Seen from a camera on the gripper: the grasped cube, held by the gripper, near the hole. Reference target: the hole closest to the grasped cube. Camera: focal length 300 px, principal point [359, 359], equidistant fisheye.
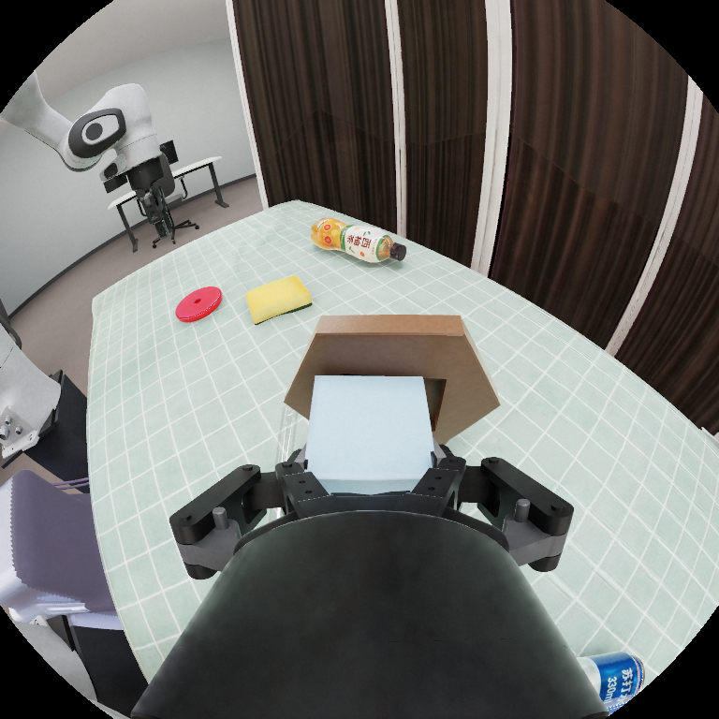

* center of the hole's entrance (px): [391, 406]
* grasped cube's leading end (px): [368, 407]
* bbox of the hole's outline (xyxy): [334, 373, 447, 431]
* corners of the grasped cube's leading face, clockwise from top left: [309, 374], [423, 370], [415, 431], [326, 434]
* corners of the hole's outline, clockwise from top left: [334, 373], [447, 374], [435, 431], [347, 429]
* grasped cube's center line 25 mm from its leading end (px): [369, 438]
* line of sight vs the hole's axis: 57°
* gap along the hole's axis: 4.1 mm
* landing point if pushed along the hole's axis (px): [369, 402]

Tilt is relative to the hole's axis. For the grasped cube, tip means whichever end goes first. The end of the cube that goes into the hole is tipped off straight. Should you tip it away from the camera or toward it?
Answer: toward

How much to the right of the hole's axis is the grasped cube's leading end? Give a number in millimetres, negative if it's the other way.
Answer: -15.8

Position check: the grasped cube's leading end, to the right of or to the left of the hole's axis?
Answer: left

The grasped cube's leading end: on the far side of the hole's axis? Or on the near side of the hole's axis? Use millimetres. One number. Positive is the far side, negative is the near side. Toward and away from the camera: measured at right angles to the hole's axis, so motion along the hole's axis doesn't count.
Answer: -3.5

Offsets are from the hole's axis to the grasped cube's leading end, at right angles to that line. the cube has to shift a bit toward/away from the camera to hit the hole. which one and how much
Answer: away, 3.5 mm

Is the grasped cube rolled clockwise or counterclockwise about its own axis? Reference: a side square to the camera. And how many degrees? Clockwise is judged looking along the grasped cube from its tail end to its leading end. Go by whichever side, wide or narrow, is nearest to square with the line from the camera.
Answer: 2° counterclockwise

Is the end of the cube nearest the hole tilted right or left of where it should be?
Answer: left

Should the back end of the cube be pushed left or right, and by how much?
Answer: Left, 5°
